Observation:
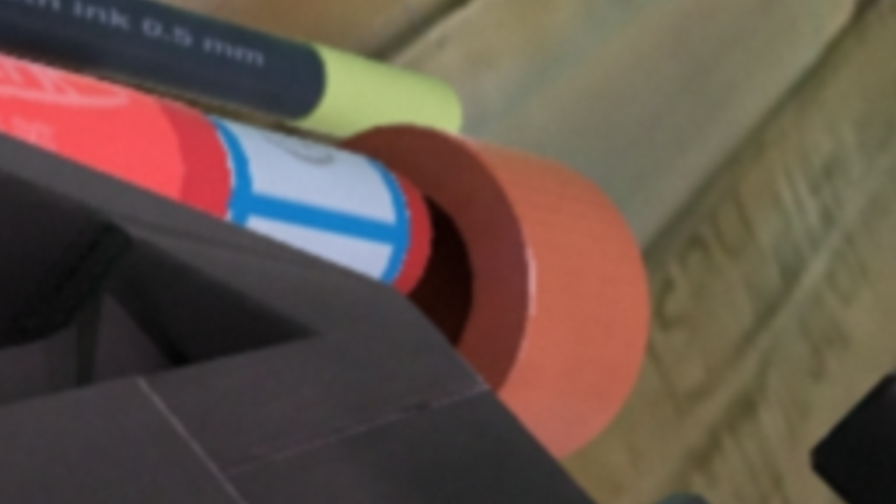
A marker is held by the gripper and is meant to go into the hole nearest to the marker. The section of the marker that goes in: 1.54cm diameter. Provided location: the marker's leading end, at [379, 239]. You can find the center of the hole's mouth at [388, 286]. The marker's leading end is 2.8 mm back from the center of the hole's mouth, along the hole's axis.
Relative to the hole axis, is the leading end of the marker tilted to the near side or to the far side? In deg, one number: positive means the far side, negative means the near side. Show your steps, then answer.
If it were straight, the marker would be seen about 36° from end-on
It's seen about 37° from end-on
Its tail end leans 37 - 36 = 1° to the far side, so its leading end points to the near side
Answer: -1

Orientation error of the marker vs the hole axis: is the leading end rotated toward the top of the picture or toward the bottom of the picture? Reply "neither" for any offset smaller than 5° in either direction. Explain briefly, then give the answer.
Leading end at [379, 239]
30 mm back along its center line: [183, 197]
If it were straight, that would be at [184, 201]
The difference has a component of 4.1 px toward the top of the picture
At about 11.09 px/mm, that's 4.1 / 11.09 = 0.4 mm
Its tail end leans asin(0.4 / 30) = 1° that way, so its leading end points toward the bottom of the picture
Answer: neither

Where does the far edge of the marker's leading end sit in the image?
[324, 230]

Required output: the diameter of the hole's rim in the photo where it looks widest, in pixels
202 px

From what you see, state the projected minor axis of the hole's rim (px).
163 px

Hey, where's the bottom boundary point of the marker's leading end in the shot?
[368, 309]

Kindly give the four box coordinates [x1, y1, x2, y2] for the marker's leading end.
[323, 171, 437, 309]

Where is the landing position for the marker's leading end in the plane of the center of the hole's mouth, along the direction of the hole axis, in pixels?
[395, 242]

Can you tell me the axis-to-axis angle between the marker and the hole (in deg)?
1°

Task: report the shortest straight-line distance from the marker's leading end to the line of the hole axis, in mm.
4.5 mm
